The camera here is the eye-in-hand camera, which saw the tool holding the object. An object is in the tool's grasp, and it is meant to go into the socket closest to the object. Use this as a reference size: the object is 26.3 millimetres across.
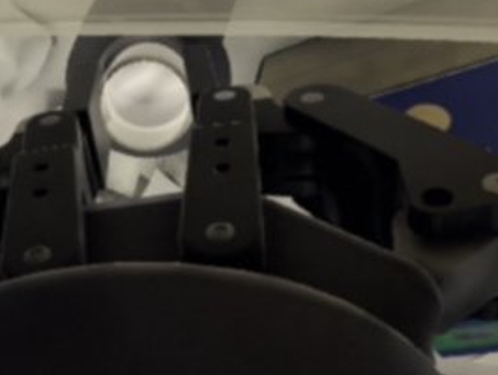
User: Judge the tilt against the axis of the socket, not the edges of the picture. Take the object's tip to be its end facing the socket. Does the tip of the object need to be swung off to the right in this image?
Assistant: No.
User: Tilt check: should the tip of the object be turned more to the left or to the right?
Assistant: left
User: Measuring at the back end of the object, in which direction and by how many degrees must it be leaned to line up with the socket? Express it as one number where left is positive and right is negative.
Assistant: -1.6°
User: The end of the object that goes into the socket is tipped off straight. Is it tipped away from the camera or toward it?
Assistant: away
